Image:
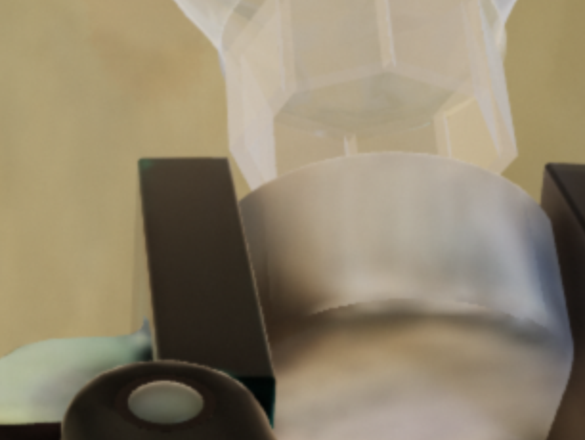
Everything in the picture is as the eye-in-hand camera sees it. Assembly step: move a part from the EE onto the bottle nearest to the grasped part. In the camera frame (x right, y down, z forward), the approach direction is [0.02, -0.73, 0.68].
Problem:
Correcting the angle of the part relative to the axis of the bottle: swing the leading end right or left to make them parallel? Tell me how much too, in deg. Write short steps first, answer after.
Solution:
Leading end at [377, 253]
10 mm back along its center line: [389, 360]
If it were straight, that would be at [388, 360]
The difference has a component of 1.4 px right
At about 13.14 px/mm, that's 1.4 / 13.14 = 0.1 mm
Its back end leans asin(0.1 / 10) = 1° that way, so its leading end points left
Answer: Right, 1 deg
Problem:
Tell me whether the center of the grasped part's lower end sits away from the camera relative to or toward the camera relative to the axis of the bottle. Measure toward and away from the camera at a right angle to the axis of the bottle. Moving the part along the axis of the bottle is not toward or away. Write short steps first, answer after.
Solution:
Leading end at [377, 253], bottle at [372, 152]
Gap along the axis ≈ 6.7 mm
Pushed straight on, it lands at [370, 186]
Its miss has a component of 32.8 px away from the camera
Scale that way ≈ 7.47 px/mm
Offset = 32.8 / 7.47 = 4.4 mm
Answer: Away
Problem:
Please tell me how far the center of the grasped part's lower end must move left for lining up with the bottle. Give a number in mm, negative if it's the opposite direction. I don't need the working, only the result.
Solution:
-0.4
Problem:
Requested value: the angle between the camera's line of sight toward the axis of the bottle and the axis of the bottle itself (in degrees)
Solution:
52 deg
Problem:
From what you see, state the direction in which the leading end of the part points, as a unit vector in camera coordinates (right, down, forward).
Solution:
[0.01, -0.73, 0.69]
